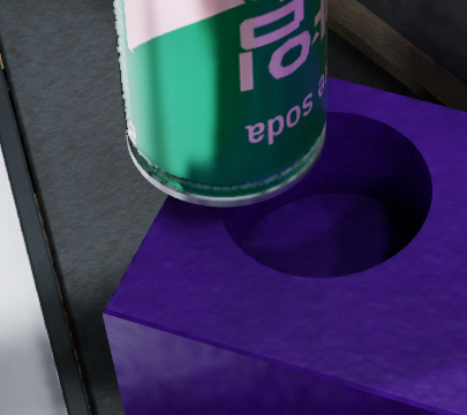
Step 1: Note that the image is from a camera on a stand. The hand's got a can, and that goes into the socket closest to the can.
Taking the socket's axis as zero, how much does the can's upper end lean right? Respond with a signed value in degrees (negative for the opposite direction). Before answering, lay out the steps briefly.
Bottom at (226, 133)
30 mm back along its center line: (222, 51)
If it were straight, that would be at (214, 55)
The difference has a component of 8.3 px right
At about 3.99 px/mm, that's 8.3 / 3.99 = 2.1 mm
Its upper end leans asin(2.1 / 30) = 4° that way, so its bottom points left
=> 4
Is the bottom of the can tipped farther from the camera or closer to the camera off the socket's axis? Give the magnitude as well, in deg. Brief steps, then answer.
If it were straight, the can would be seen about 41° from end-on
It's seen about 43° from end-on
Its upper end leans 43 - 41 = 2° farther from the camera, so its bottom points closer to the camera
=> Closer, 2°
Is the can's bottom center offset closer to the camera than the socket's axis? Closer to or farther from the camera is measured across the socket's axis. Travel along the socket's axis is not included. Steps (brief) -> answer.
Bottom at (226, 133), socket at (325, 192)
Gap along the axis ≈ 10.9 mm
Pushed straight in, it lands at (230, 160)
Its miss has a component of 44.5 px farther from the camera
Scale that way ≈ 2.94 px/mm
Offset = 44.5 / 2.94 = 15.1 mm
=> No
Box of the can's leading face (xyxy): [127, 62, 326, 208]
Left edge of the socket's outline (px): (218, 206)
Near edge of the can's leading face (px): (235, 207)
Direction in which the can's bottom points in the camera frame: [0.02, 0.66, 0.75]
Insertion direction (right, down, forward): [0.09, 0.63, 0.77]
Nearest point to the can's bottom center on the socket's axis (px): (322, 165)
